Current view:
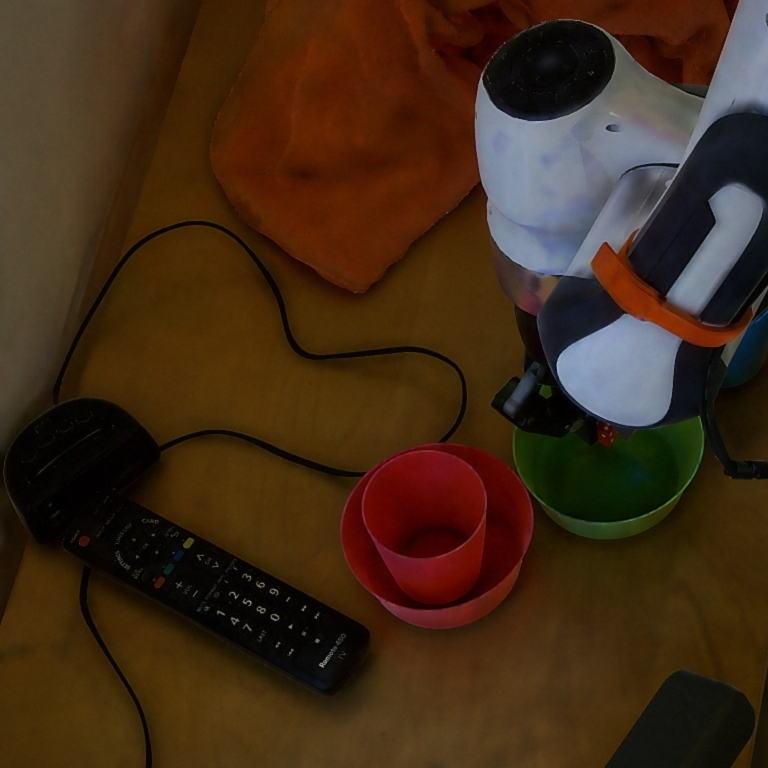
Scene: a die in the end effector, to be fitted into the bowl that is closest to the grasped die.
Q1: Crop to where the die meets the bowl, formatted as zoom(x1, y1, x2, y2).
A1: zoom(378, 210, 768, 600)
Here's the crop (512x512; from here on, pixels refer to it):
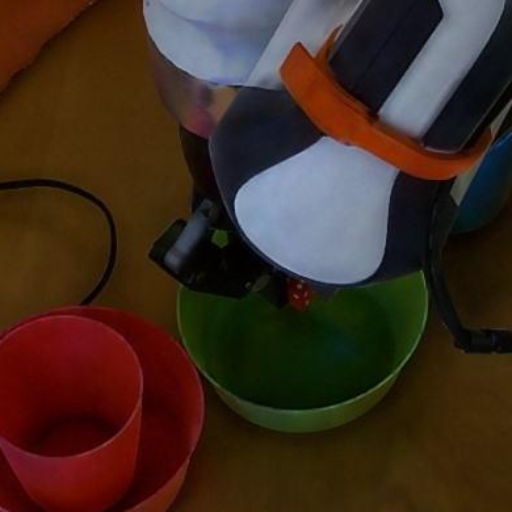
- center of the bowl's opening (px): [301, 303]
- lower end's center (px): [299, 293]
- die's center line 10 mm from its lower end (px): [297, 282]
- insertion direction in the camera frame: [0.13, 0.53, 0.84]
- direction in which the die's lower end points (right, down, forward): [0.14, 0.52, 0.84]
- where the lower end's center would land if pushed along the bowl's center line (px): [300, 300]
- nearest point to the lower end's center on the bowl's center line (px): [300, 295]

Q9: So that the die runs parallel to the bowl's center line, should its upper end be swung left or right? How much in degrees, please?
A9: 0°

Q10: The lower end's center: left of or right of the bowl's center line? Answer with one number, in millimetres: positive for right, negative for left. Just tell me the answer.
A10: -0.6

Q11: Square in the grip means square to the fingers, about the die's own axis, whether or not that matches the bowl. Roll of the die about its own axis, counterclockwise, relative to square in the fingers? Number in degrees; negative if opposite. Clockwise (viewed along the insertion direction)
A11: 13

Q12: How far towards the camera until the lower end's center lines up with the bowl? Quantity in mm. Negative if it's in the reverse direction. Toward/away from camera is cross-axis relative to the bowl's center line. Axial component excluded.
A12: 1.3
